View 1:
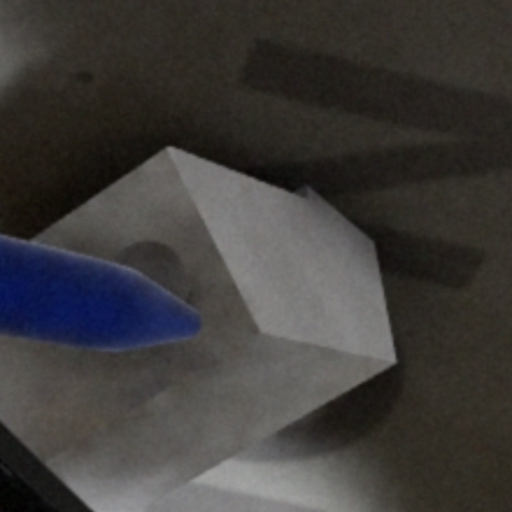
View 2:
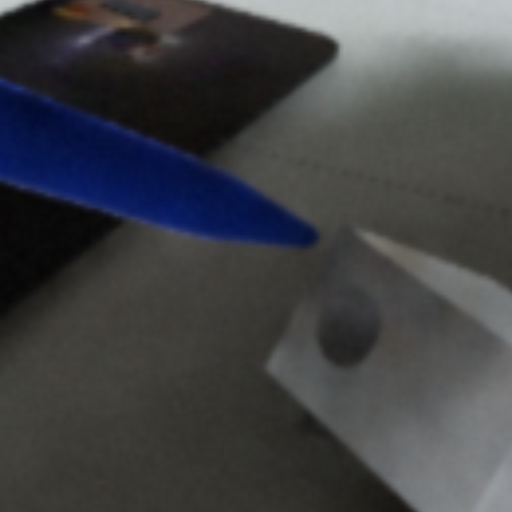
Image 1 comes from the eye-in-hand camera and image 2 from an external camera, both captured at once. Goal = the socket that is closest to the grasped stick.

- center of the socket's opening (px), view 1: [143, 290]
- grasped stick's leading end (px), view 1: [194, 324]
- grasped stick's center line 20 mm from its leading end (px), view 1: [64, 298]
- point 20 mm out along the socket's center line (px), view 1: [16, 260]
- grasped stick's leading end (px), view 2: [315, 238]
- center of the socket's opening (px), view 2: [348, 326]
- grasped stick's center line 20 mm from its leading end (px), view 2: [135, 176]
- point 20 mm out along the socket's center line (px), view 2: [182, 289]
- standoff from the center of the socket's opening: 5.1 mm
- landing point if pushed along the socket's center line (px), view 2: [350, 250]
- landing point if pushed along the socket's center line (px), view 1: [222, 330]
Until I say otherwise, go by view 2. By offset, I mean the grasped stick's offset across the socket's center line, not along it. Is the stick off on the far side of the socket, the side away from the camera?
Yes
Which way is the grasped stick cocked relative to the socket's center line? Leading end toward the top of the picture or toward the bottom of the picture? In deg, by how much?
0°
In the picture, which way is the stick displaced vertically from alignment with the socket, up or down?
Up
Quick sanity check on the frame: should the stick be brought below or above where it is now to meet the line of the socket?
Below
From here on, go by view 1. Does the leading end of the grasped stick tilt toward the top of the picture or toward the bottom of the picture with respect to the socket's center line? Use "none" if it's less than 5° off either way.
none
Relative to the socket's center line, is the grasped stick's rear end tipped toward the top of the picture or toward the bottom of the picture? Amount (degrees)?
0°
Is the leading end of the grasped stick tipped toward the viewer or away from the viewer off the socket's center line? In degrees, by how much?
0°
